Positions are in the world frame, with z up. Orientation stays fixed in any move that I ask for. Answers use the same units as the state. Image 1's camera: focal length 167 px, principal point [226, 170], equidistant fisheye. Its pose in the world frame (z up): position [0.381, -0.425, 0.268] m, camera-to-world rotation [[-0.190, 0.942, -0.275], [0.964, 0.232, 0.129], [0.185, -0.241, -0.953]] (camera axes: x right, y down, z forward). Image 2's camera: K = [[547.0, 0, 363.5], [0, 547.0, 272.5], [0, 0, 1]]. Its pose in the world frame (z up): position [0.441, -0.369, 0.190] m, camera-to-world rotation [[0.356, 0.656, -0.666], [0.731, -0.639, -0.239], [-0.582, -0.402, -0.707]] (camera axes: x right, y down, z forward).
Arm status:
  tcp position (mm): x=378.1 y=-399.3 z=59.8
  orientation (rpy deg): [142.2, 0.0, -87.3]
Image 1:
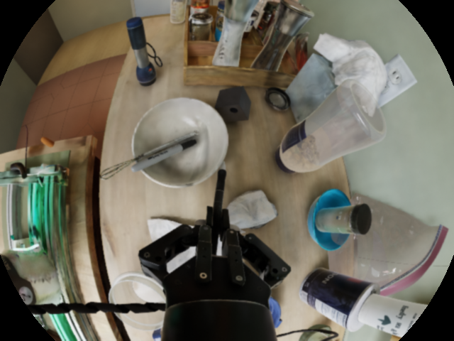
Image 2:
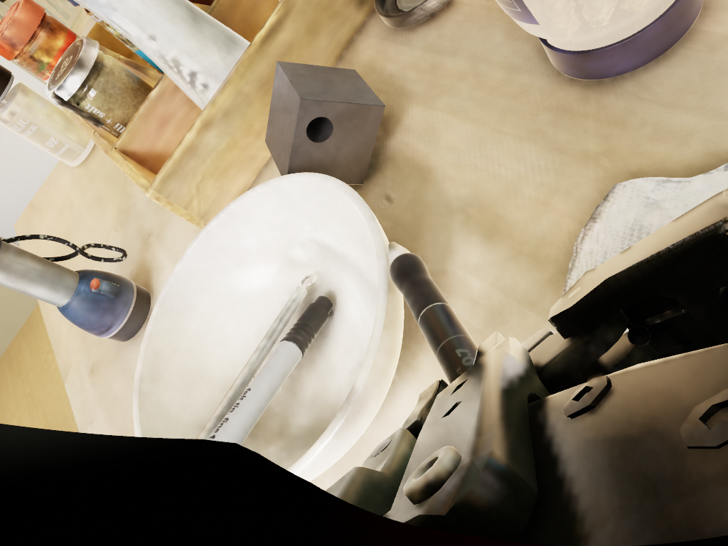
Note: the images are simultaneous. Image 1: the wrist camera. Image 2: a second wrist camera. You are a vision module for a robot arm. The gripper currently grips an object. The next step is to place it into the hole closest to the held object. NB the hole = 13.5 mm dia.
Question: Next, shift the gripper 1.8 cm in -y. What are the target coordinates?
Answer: x=378.1 y=-417.3 z=59.8
